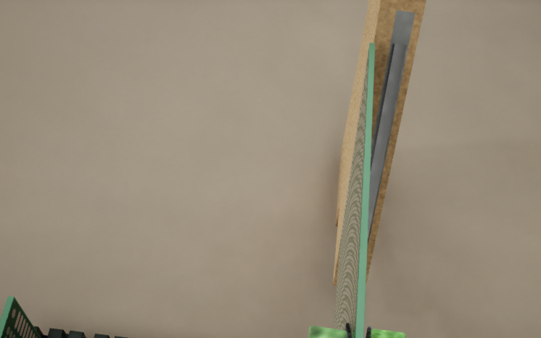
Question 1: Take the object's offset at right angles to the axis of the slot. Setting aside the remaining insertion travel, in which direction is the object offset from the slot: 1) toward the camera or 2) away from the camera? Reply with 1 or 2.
1
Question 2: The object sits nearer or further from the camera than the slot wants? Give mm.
Nearer, 3 mm.
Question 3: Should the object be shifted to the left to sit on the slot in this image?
No
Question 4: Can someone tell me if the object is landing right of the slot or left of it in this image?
It's landing left of it.
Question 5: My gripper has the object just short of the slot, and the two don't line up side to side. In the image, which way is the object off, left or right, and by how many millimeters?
Left, 7 mm
